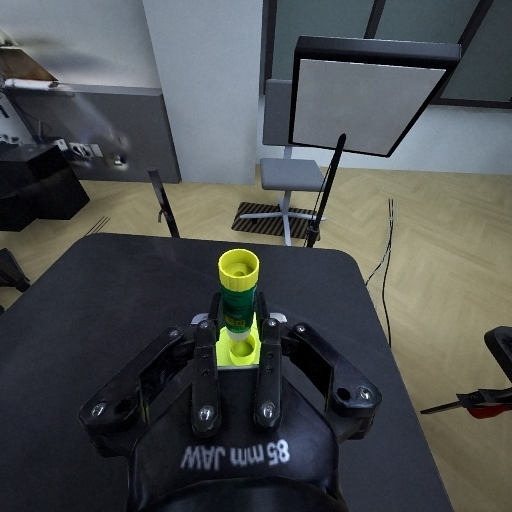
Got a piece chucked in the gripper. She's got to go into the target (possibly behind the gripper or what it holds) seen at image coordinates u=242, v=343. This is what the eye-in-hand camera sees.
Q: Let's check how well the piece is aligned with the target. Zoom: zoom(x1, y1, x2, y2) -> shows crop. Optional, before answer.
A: zoom(180, 280, 300, 400)
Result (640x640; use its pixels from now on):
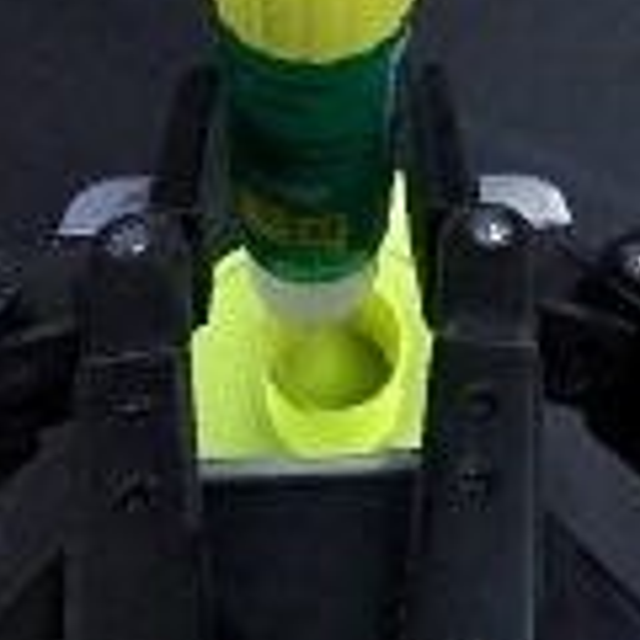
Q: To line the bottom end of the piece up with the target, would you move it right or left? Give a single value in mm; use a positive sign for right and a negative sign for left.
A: 4.2
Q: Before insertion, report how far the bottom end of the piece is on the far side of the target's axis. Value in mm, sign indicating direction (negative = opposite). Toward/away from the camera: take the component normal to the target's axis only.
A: 11.3
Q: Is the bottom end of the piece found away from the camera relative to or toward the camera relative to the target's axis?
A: away
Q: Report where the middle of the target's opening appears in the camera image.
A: [335, 341]
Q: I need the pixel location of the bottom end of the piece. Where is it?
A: [313, 269]
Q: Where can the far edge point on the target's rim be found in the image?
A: [333, 275]
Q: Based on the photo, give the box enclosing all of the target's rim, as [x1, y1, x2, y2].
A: [267, 276, 401, 411]
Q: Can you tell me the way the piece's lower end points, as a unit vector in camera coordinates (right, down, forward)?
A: [-0.06, 0.71, 0.70]
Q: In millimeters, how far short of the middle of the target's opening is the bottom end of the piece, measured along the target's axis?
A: Can't tell exactly at this size: probably 0 to 24 mm. A closer look would settle it.
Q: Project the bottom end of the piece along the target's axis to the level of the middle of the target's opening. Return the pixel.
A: [314, 288]
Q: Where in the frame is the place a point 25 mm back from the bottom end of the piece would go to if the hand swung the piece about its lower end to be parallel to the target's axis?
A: [312, 212]
